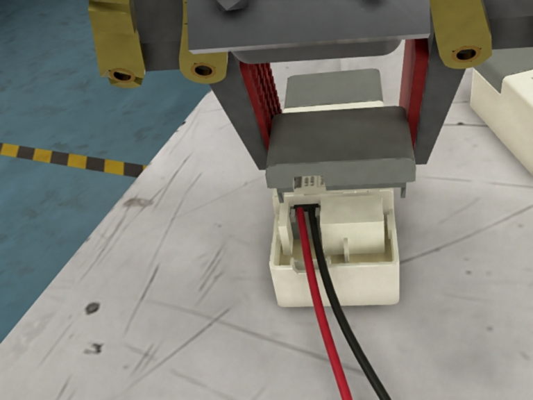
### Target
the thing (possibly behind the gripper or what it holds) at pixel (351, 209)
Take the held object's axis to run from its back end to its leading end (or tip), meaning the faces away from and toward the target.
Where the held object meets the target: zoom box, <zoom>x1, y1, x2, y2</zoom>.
<zoom>230, 90, 450, 310</zoom>
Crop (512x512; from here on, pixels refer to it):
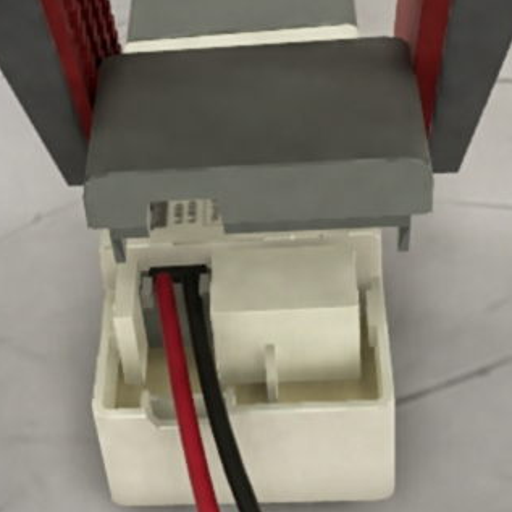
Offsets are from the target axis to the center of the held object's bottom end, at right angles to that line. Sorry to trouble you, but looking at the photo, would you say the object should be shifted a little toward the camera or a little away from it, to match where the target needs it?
away
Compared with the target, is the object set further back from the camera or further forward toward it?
Further forward
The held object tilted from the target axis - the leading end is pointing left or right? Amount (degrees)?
left, 1°
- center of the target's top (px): (283, 277)
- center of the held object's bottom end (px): (259, 204)
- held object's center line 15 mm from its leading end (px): (253, 109)
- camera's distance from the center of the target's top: 18.9 cm
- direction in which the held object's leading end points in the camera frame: [0.13, 0.74, 0.66]
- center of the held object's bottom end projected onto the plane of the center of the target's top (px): (267, 294)
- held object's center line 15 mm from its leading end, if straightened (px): (250, 109)
